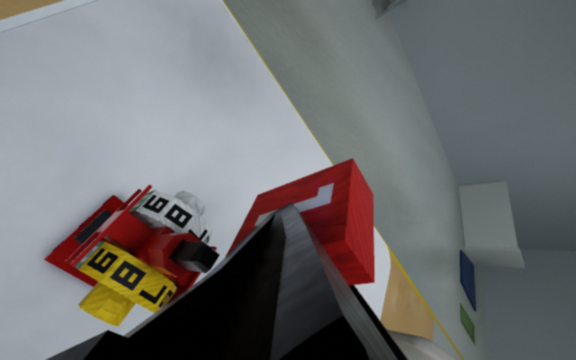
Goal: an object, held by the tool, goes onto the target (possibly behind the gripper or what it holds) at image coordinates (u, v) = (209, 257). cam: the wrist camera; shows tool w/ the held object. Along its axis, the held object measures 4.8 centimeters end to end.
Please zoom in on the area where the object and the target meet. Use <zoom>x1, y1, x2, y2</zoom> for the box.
<zoom>160, 140, 350, 330</zoom>
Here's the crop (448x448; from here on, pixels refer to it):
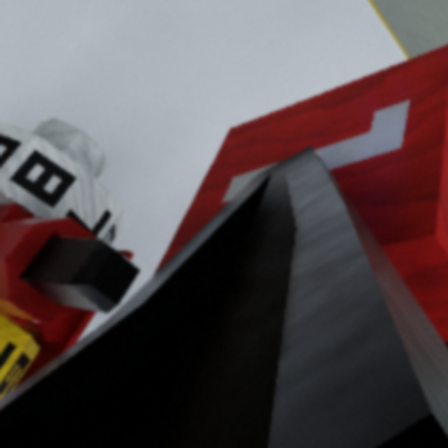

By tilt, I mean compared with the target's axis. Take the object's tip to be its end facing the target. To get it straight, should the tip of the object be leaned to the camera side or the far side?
Lean it 9° to the far side.

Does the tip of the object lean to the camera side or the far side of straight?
It leans to the camera side, by 9°.

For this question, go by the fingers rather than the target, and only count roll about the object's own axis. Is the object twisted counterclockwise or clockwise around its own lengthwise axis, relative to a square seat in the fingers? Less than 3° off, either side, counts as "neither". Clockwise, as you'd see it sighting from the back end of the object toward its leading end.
neither

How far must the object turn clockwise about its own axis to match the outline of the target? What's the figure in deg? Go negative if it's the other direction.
1

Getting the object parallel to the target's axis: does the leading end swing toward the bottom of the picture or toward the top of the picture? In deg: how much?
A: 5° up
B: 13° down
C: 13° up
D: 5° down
C

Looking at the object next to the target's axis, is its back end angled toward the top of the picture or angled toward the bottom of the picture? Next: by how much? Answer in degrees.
Up, 13°

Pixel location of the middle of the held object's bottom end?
(223, 236)

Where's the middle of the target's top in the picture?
(116, 277)

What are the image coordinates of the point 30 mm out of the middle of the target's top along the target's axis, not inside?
(197, 286)

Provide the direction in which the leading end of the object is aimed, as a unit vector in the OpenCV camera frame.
[-0.80, 0.32, 0.50]

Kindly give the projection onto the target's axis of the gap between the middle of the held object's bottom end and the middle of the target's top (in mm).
37.6 mm

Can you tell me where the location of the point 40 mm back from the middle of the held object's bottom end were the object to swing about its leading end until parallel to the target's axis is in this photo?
(409, 240)

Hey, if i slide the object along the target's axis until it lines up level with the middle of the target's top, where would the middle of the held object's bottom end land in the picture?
(118, 234)
